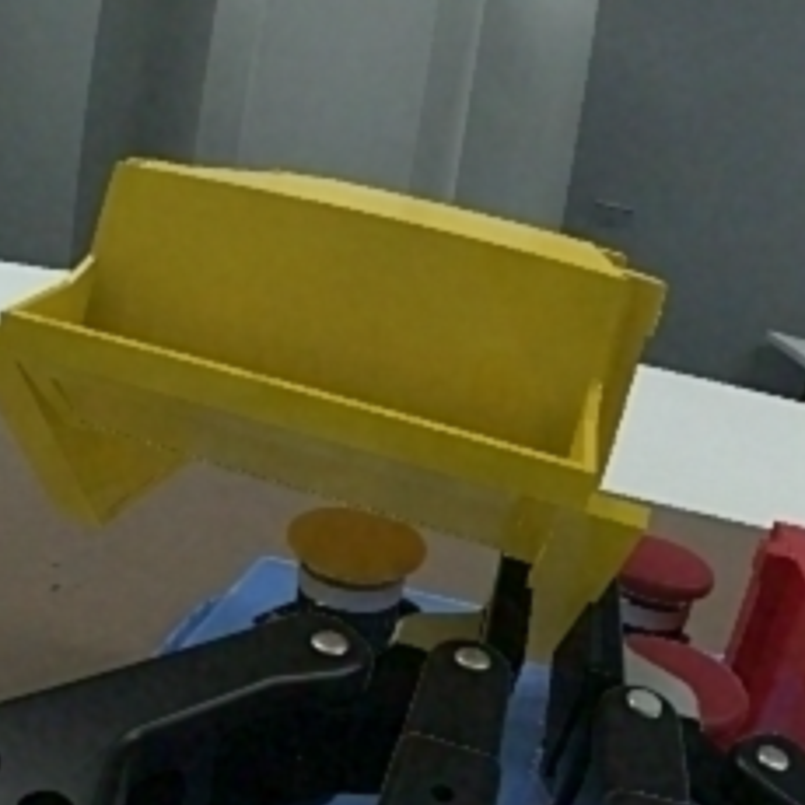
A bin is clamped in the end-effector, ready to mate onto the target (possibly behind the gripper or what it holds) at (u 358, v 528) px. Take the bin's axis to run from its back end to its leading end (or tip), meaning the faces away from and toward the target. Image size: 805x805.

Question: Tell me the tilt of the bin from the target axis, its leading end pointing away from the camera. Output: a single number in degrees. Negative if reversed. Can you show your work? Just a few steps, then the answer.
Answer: If it were straight, the bin would be seen about 70° from end-on
It's seen about 69° from end-on
Its back end leans 70 - 69 = 1° nearer to the camera, so its leading end points further from the camera
Answer: 1
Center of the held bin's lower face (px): (365, 481)
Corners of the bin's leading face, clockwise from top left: (55, 514), (267, 379), (556, 459), (548, 670)
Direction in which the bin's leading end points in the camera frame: [-0.22, 0.92, 0.32]
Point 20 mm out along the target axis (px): (368, 461)
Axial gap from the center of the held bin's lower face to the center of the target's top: 12.0 mm
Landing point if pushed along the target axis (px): (359, 520)
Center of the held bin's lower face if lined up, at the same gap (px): (364, 488)
